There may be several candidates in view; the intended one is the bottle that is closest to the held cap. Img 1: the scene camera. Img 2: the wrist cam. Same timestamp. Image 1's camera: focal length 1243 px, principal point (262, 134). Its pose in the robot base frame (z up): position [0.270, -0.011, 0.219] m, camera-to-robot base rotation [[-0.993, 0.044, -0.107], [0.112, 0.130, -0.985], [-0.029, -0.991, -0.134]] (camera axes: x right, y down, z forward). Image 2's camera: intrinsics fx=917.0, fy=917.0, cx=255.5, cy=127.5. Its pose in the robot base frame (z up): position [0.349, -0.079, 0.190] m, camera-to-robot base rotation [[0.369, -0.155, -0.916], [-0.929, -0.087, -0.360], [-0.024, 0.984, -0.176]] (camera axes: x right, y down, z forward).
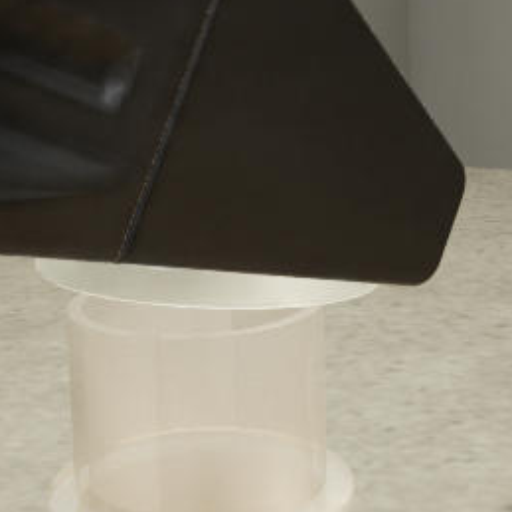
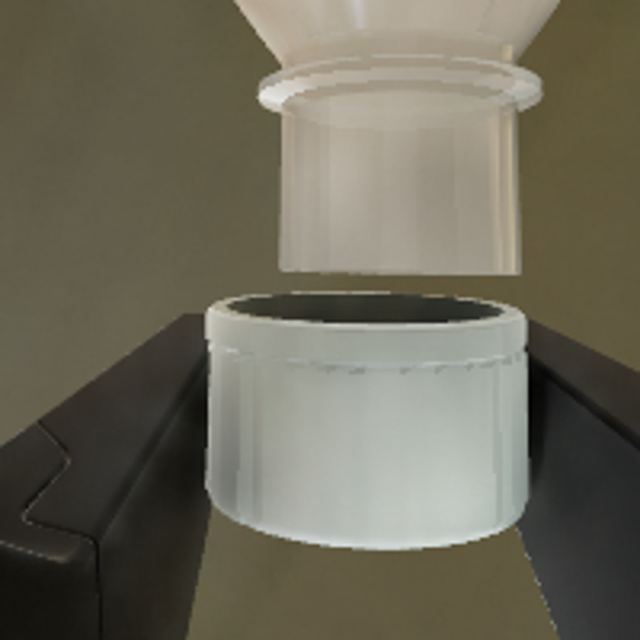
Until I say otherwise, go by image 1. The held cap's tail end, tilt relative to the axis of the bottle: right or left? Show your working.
Leading end at (209, 272)
10 mm back along its center line: (214, 166)
If it were straight, that would be at (205, 167)
The difference has a component of 8.5 px right
At about 10.74 px/mm, that's 8.5 / 10.74 = 0.8 mm
Its tail end leans asin(0.8 / 10) = 5° that way, so its leading end points left
Answer: right

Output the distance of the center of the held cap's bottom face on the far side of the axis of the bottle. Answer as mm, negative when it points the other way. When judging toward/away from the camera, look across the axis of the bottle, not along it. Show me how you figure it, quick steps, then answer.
Image 1: leading end at (209, 272), bottle at (195, 300)
Image 2: leading end at (363, 306), bottle at (398, 273)
Let g be the gap along the axis, d the offset away from image 1's camera, and s the offset to the right in image 1
s ≈ 1.4 mm
In image 1 it looks 2.5 mm out along the axis: 0.97 g + 0.26 d = 2.5
In image 2 it looks -3.6 mm across the axis (right is positive): 0.83 d - 0.55 s = -3.6
Solving: g = 3.5 mm, d = -3.4 mm
Answer: -3.4

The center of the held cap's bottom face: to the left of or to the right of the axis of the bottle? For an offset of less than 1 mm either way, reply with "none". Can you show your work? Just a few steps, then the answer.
Leading end at (209, 272), bottle at (195, 300)
Gap along the axis ≈ 3.5 mm
Pushed straight on, it lands at (211, 309)
Its miss has a component of 15.1 px right
Scale that way ≈ 10.46 px/mm
Offset = 15.1 / 10.46 = 1.4 mm
Answer: right

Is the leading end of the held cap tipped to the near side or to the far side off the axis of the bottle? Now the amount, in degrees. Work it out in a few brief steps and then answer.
If it were straight, the held cap would be seen about 76° from end-on
It's seen about 79° from end-on
Its tail end leans 79 - 76 = 3° to the far side, so its leading end points to the near side
Answer: near side, 3°
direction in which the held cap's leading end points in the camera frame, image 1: [-0.05, 1.00, 0.07]
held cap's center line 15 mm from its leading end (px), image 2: (363, 454)
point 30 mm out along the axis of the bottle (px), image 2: (399, 580)
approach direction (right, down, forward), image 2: [0.02, -0.98, 0.18]
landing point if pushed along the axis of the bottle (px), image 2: (363, 272)

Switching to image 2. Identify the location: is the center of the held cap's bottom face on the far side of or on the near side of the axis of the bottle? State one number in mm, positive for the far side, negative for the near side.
-0.6

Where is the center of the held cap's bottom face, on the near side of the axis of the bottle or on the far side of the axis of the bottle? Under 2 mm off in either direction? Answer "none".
none
